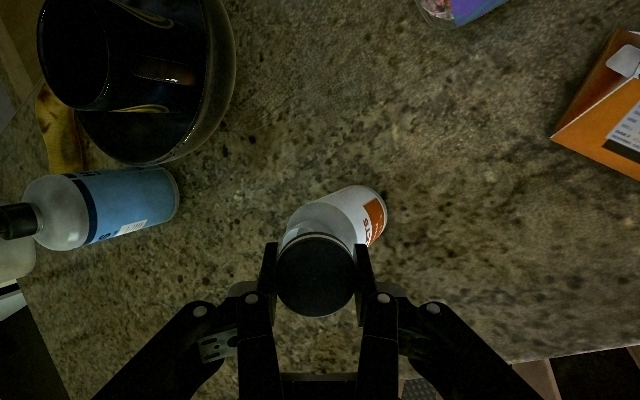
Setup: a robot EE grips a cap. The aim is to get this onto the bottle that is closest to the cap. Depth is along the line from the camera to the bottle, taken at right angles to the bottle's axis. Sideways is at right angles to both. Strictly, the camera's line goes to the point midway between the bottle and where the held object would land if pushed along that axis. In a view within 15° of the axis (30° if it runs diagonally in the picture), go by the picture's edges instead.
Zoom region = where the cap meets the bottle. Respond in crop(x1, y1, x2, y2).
crop(200, 150, 400, 350)
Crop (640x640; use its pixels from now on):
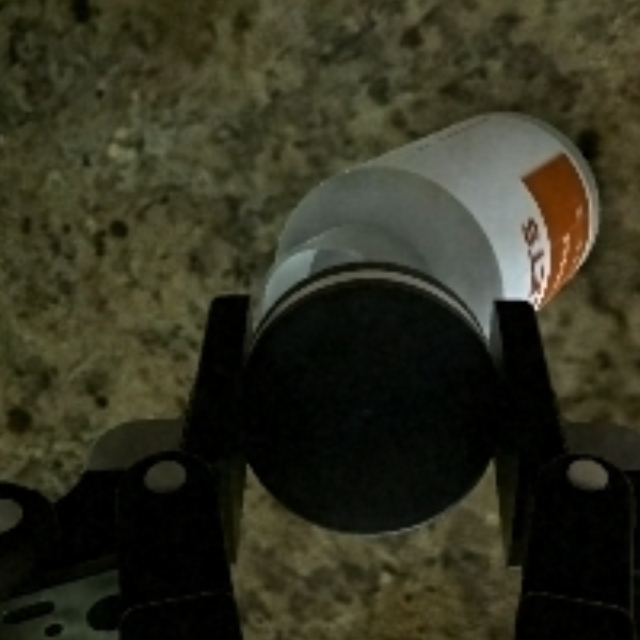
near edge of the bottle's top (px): (388, 279)
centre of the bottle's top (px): (330, 325)
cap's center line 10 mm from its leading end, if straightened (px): (340, 403)
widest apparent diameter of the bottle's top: 172 px
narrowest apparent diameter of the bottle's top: 140 px
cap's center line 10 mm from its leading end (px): (370, 405)
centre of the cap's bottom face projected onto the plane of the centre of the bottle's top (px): (419, 337)
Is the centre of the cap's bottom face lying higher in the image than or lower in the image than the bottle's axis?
lower
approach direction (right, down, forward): [0.43, -0.18, 0.89]
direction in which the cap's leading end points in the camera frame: [-0.02, -0.19, 0.98]
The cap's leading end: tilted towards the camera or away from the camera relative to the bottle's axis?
away
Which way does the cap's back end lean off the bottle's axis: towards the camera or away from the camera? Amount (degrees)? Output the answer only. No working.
towards, 21 deg
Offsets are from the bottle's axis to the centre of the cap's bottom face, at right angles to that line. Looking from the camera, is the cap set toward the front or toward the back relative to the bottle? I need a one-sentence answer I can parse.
It is set toward the front.
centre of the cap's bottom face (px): (369, 379)
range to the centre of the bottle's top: 19.9 cm
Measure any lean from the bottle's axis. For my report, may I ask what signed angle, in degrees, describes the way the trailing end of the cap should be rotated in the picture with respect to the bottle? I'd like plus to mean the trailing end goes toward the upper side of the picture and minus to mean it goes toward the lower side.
+16°
